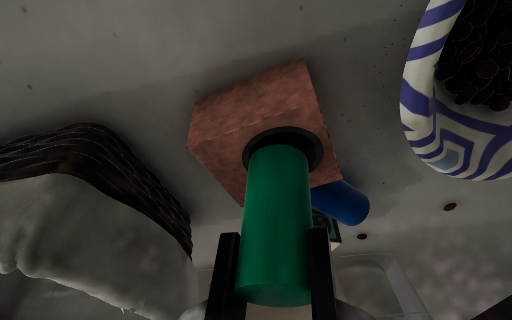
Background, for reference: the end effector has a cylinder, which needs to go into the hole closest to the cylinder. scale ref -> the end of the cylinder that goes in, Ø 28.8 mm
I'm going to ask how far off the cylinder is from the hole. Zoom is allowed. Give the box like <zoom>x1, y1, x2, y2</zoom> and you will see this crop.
<zoom>120, 50, 370, 300</zoom>
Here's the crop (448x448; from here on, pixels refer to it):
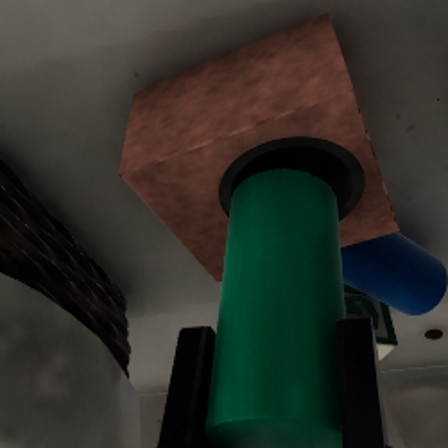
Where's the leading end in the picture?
(283, 204)
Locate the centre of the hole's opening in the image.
(291, 192)
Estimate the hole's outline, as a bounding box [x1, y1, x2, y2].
[230, 146, 353, 231]
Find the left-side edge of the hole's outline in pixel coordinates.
(231, 201)
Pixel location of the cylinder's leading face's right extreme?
(337, 202)
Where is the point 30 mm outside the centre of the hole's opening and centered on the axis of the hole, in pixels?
(305, 285)
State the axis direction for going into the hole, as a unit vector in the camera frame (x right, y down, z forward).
[-0.04, -0.74, 0.67]
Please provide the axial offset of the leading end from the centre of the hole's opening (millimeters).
4.3
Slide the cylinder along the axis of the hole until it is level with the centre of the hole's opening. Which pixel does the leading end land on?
(282, 193)
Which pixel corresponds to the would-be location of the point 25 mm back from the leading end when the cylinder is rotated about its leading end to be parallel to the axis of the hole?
(293, 283)
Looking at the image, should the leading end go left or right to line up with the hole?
right
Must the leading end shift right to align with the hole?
yes
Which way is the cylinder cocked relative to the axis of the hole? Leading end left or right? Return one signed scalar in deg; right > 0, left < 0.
7
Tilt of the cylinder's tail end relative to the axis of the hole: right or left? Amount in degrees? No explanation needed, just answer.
7° left
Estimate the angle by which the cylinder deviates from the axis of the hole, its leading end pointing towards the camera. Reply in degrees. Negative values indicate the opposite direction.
0
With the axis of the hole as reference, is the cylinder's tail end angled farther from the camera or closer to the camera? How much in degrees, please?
0°
